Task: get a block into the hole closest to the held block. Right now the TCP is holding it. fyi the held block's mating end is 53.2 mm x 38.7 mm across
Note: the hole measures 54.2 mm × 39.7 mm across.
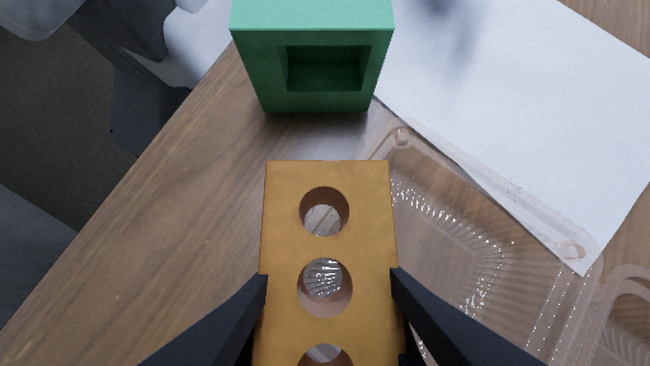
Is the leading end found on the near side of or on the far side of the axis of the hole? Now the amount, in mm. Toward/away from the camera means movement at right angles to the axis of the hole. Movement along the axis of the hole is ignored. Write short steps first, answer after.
Leading end at (326, 173), hole at (324, 71)
Gap along the axis ≈ 74.5 mm
Pushed straight in, it lands at (323, 55)
Its miss has a component of 15.6 px to the near side
Scale that way ≈ 1.24 px/mm
Offset = 15.6 / 1.24 = 12.6 mm
=> Near side, 12.6 mm
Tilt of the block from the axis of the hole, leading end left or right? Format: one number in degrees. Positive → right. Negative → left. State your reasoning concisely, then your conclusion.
Leading end at (326, 173)
50 mm back along its center line: (327, 279)
If it were straight, that would be at (328, 279)
The difference has a component of 1.0 px left
At about 2.23 px/mm, that's 1.0 / 2.23 = 0.4 mm
Its tail end leans asin(0.4 / 50) = 0° that way
=> 0
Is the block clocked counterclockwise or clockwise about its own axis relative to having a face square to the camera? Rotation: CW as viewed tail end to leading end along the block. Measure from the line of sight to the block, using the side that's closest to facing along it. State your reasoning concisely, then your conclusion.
Across its leading end, its midline runs from (273, 173) to (377, 173)
Square to the camera, that would run from (274, 174) to (378, 173)
So it's rolled about 2° clockwise
=> Clockwise
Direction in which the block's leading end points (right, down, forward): [-0.01, -0.96, 0.29]
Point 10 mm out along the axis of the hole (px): (324, 84)
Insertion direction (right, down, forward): [-0.02, -0.96, 0.28]
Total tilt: 1°
